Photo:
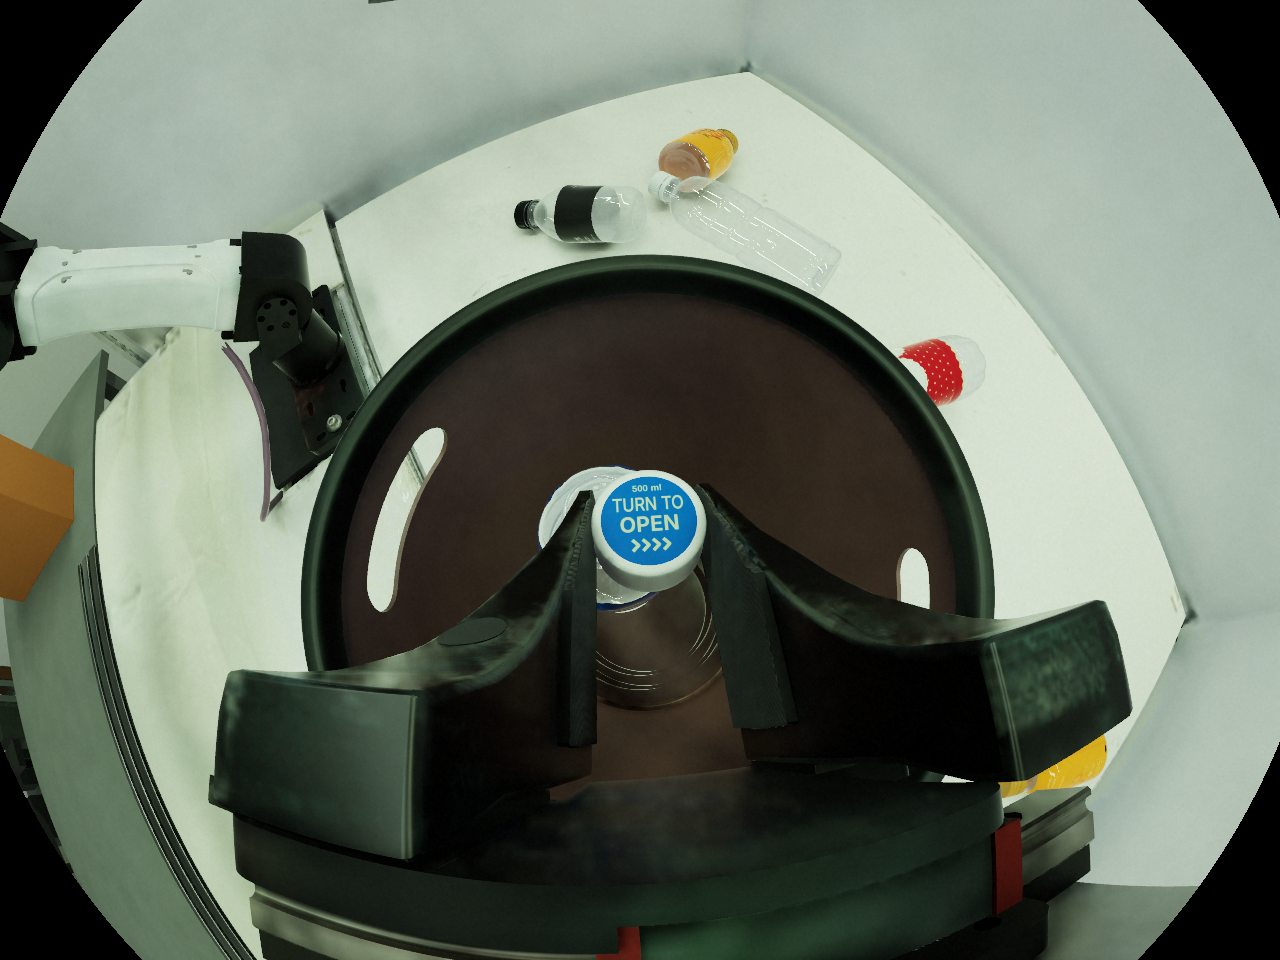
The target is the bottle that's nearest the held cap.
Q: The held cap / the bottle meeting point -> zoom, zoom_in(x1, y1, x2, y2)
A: zoom_in(480, 380, 770, 670)
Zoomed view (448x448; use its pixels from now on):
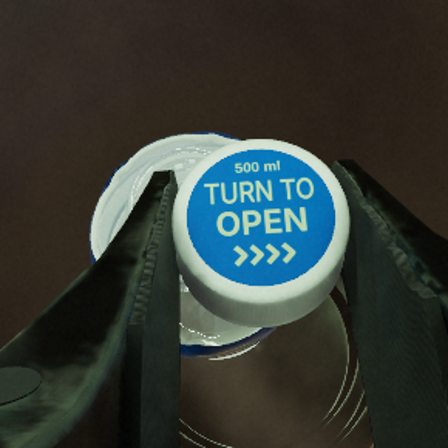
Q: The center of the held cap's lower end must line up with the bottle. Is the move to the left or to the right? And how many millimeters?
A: 14.5 mm left
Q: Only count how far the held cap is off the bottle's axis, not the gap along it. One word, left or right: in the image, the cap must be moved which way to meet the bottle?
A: left
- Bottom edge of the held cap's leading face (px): (260, 328)
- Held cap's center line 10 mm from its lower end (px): (260, 226)
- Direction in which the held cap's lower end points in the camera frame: [0.01, 0.46, 0.89]
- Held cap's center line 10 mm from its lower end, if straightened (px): (261, 236)
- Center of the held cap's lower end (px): (260, 246)
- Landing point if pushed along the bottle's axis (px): (258, 258)
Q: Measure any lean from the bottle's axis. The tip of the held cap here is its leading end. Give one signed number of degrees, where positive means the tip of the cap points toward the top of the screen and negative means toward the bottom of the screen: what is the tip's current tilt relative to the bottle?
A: -10.8
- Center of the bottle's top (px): (188, 202)
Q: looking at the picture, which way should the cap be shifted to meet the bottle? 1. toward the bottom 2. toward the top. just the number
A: 2
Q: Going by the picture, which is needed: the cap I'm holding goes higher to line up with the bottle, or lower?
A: higher
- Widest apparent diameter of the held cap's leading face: 168 px
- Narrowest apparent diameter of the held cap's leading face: 156 px
